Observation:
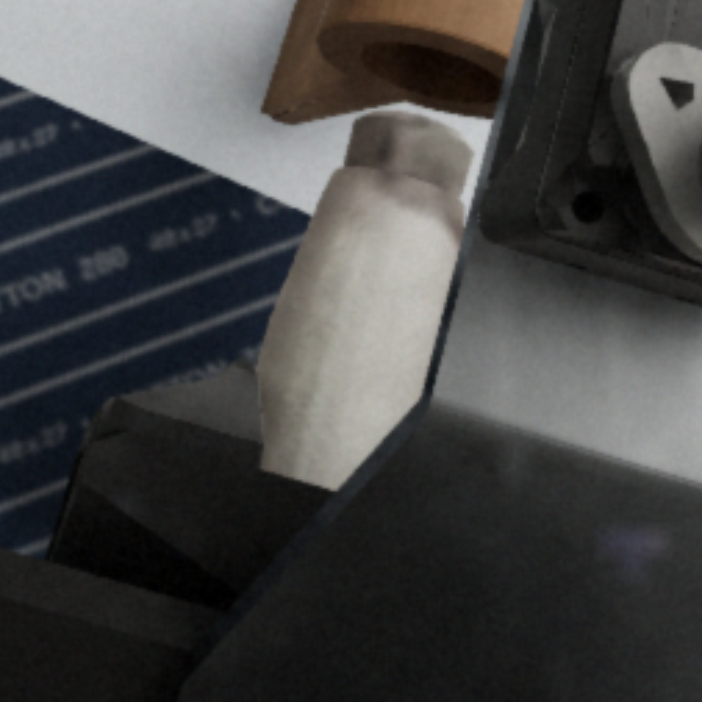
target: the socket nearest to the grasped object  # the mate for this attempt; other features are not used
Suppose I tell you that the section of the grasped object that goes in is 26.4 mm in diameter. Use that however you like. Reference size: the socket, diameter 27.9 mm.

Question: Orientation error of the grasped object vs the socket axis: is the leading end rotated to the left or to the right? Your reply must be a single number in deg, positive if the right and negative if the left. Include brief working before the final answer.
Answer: Leading end at (415, 129)
50 mm back along its center line: (341, 400)
If it were straight, that would be at (338, 399)
The difference has a component of 3.3 px to the right
At about 5.91 px/mm, that's 3.3 / 5.91 = 0.6 mm
Its tail end leans asin(0.6 / 50) = 1° that way, so its leading end points to the left
=> -1
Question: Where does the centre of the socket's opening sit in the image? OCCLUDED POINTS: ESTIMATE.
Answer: (431, 74)
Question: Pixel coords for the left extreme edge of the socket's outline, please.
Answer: (357, 53)
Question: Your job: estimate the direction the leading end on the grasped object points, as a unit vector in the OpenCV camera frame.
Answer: [0.29, -0.92, 0.27]
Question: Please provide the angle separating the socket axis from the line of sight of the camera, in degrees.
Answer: 72
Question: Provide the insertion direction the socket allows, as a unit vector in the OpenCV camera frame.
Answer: [0.30, -0.92, 0.24]
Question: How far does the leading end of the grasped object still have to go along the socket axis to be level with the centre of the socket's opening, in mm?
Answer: 10.2 mm
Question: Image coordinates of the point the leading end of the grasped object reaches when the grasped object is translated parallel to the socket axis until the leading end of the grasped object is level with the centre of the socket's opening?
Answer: (430, 78)
